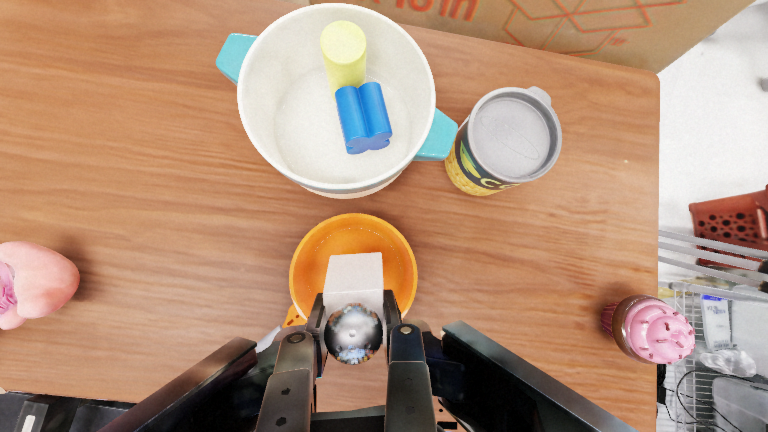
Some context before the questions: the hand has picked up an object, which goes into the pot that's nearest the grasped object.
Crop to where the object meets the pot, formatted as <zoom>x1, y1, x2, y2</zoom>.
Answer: <zoom>250, 180, 500, 430</zoom>
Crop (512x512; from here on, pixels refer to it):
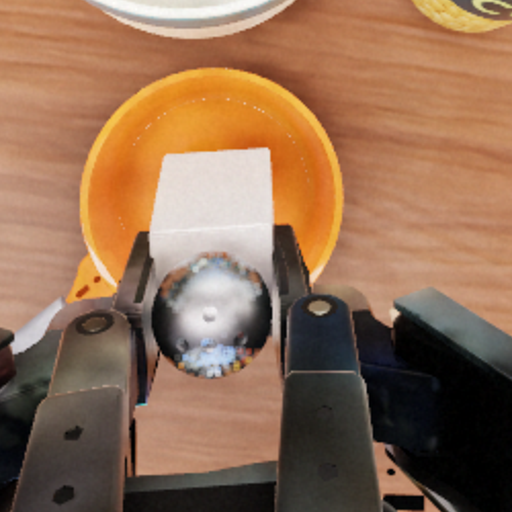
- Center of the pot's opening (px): [214, 198]
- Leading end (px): [220, 200]
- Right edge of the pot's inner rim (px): [335, 196]
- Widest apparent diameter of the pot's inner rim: 251 px
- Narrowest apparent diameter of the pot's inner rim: 244 px
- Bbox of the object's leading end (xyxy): [163, 146, 274, 254]
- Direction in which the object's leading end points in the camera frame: [-0.07, -0.14, 0.99]
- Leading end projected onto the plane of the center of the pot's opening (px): [220, 199]

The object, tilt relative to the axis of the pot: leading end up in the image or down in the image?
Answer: Up

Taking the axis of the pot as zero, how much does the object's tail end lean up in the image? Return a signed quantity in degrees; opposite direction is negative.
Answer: -14

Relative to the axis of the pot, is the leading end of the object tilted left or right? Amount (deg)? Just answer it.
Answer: 0°
